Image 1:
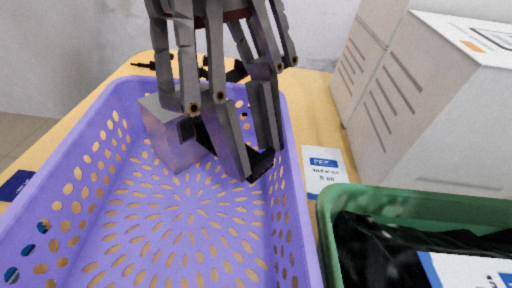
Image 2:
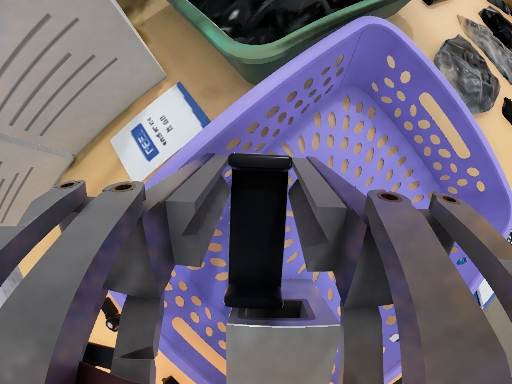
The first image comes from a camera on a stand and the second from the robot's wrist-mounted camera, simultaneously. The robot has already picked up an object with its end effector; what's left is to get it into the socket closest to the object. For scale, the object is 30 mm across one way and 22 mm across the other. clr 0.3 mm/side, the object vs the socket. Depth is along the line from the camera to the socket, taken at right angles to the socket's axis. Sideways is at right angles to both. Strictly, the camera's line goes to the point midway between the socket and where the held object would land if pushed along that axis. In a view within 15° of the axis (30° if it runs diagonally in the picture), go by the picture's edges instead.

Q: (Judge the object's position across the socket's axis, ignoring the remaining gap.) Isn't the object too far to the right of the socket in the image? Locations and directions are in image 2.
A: No
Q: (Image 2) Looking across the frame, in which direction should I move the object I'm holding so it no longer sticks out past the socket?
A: To the right.
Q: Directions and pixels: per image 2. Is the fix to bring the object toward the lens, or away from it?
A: Toward the lens, 6.2 mm.
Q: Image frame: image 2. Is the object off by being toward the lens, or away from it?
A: Away from the lens, 6.2 mm.
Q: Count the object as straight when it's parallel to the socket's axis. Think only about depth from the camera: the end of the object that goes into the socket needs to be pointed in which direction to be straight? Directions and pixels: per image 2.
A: Toward the camera
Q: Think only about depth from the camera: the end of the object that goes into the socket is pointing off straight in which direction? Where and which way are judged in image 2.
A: Away from the camera
